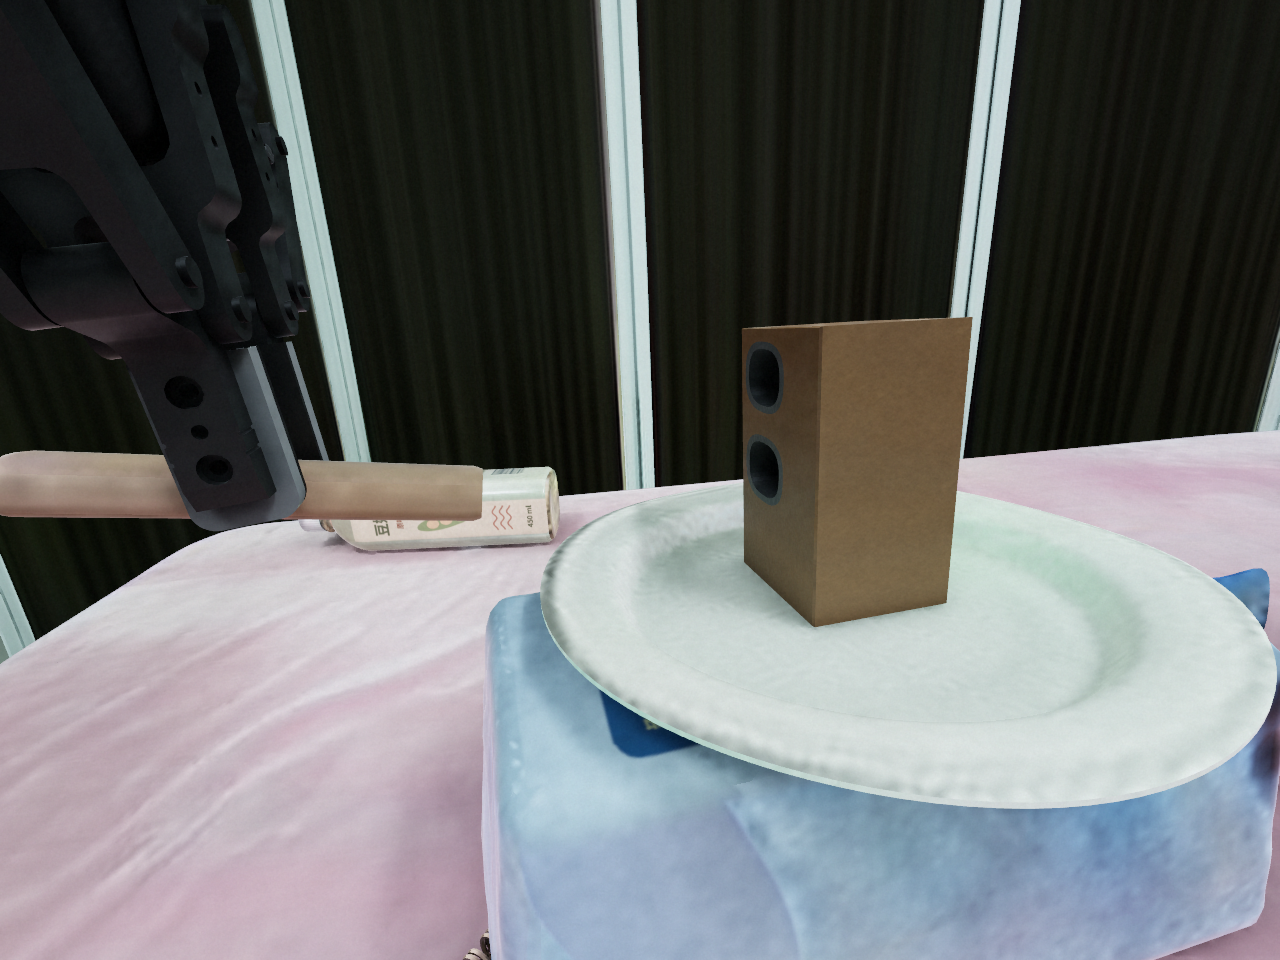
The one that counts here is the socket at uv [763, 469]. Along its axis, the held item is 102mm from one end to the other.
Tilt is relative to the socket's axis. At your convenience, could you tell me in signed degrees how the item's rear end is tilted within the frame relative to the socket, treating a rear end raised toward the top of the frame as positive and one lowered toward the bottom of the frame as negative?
+8.0°

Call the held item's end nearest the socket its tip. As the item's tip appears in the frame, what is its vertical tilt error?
Tip tilted down

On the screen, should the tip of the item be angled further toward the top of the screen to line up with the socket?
Yes

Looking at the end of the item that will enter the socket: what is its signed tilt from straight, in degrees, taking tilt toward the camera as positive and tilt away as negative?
-4.6°

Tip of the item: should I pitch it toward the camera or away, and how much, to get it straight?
Toward, 4.6°

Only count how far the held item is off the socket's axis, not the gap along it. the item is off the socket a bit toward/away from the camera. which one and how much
toward, 11.1 mm

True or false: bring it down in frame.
True
